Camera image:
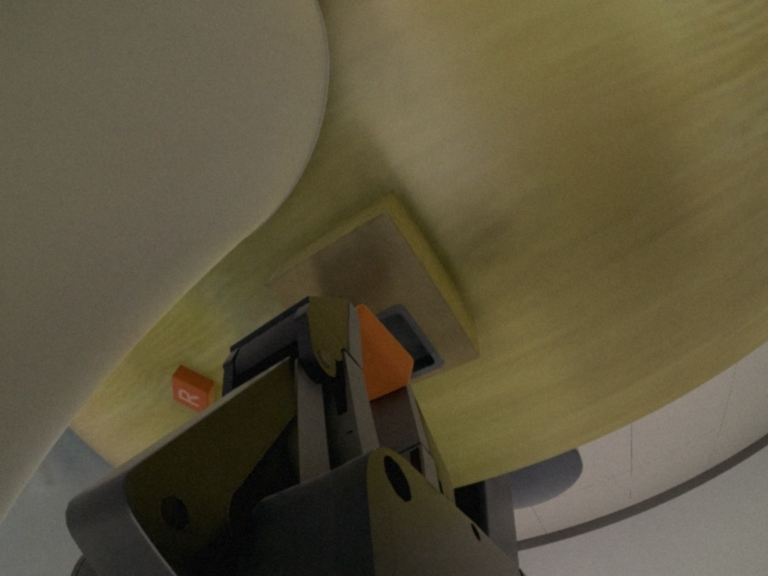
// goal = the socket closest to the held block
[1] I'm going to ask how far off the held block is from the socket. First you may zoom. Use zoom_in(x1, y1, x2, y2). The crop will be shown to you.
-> zoom_in(300, 180, 540, 420)
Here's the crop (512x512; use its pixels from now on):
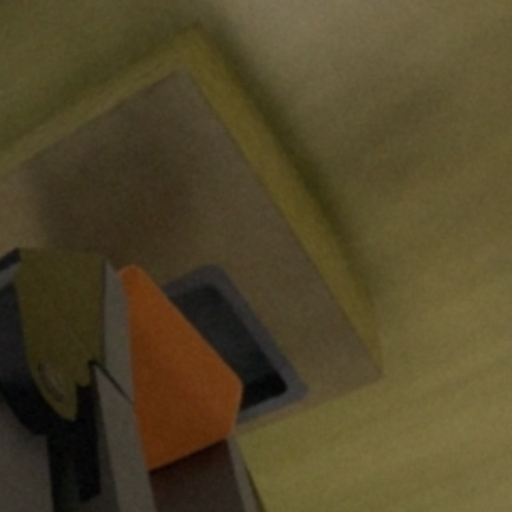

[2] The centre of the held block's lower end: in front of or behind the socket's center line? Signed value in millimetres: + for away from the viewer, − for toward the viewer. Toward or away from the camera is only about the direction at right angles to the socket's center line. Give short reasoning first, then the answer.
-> Leading end at (128, 358), socket at (185, 367)
Gap along the axis ≈ 20.2 mm
Pushed straight in, it lands at (144, 295)
Its miss has a component of 63.6 px toward the viewer
Scale that way ≈ 3.75 px/mm
Offset = 63.6 / 3.75 = 17.0 mm
Final answer: -17.0

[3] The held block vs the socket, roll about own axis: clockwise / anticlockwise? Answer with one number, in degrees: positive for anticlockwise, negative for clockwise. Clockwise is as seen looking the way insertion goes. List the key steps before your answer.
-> Across its leading end, its midline runs from (72, 298) to (181, 414)
Matched to the socket, that would run from (79, 294) to (174, 417)
So it's rolled about 7° anticlockwise
Final answer: 7

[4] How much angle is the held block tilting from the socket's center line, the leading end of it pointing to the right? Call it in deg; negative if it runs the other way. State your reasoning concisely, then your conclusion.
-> Leading end at (128, 358)
10 mm back along its center line: (114, 393)
If it were straight, that would be at (119, 395)
The difference has a component of 5.8 px to the left
At about 5.84 px/mm, that's 5.8 / 5.84 = 1.0 mm
Its tail end leans asin(1.0 / 10) = 6° that way, so its leading end points to the right
Final answer: 6

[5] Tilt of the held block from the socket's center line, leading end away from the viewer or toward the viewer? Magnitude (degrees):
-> 0°

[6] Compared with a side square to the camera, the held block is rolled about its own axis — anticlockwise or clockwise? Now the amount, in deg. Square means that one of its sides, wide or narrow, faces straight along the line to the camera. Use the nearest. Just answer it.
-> clockwise, 31°
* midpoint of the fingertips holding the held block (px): (109, 395)
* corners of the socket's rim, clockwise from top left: (78, 342), (211, 279), (291, 390), (164, 441)
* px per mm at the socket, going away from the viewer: 3.5
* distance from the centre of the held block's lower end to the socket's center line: 20.4 mm
